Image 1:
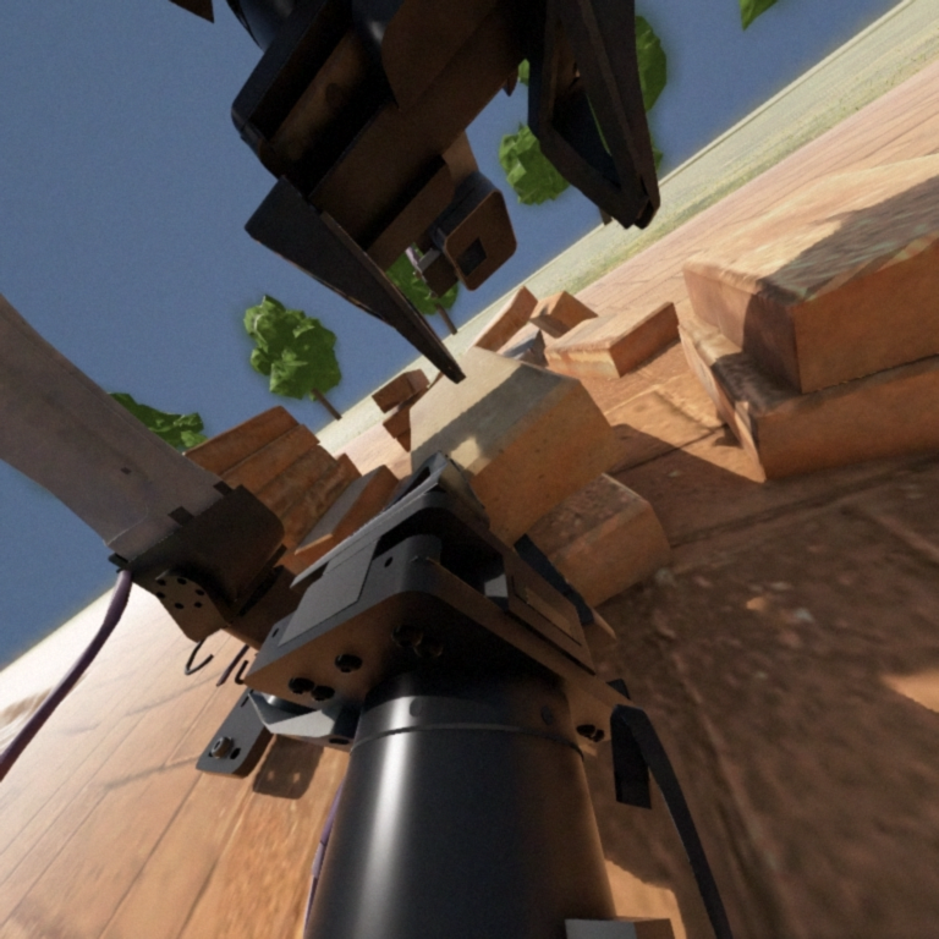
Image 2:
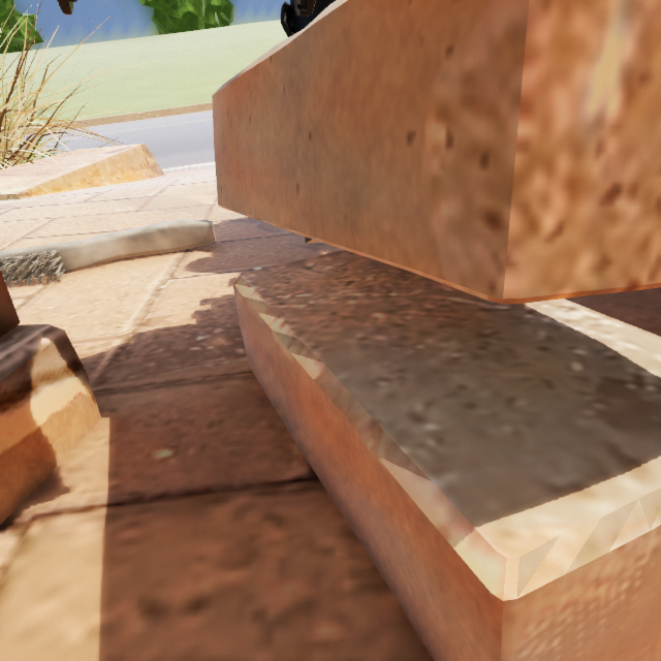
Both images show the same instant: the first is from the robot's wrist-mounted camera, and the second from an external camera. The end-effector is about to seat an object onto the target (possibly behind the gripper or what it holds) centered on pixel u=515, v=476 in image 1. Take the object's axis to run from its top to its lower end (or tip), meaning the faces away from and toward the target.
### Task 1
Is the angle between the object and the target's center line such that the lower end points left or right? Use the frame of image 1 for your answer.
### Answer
Right
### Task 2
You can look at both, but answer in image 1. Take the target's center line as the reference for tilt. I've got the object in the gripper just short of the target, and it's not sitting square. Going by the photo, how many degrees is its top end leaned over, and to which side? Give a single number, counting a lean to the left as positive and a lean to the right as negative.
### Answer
8°
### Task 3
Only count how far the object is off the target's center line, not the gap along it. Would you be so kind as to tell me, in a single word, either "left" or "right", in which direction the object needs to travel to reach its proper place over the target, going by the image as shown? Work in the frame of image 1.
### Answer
left
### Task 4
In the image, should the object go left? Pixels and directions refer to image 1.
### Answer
Yes
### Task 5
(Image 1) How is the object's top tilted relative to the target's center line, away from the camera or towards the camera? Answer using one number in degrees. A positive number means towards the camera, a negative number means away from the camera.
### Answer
5
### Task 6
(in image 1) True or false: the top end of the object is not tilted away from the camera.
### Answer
True
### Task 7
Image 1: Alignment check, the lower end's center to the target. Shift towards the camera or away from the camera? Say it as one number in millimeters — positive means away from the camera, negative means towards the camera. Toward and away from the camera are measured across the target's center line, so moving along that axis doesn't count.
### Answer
-0.6
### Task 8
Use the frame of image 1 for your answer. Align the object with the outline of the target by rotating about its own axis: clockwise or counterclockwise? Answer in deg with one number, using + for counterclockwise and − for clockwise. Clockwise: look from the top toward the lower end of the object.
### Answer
1
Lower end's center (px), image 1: (495, 445)
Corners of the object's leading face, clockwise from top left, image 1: (440, 441), (505, 380), (630, 453), (477, 576)
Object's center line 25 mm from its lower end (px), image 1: (475, 423)
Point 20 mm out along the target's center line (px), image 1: (503, 458)
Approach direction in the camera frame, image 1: [0.55, 0.74, 0.39]
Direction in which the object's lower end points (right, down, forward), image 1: [0.65, 0.61, 0.45]
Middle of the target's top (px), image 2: (429, 316)
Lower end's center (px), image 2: (425, 221)
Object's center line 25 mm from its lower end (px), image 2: (429, 139)
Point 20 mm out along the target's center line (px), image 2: (427, 261)
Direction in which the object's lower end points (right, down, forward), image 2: [0.01, 0.96, 0.29]
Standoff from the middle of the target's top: 33.4 mm
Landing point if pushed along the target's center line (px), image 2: (429, 317)
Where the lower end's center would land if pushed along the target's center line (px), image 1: (516, 475)
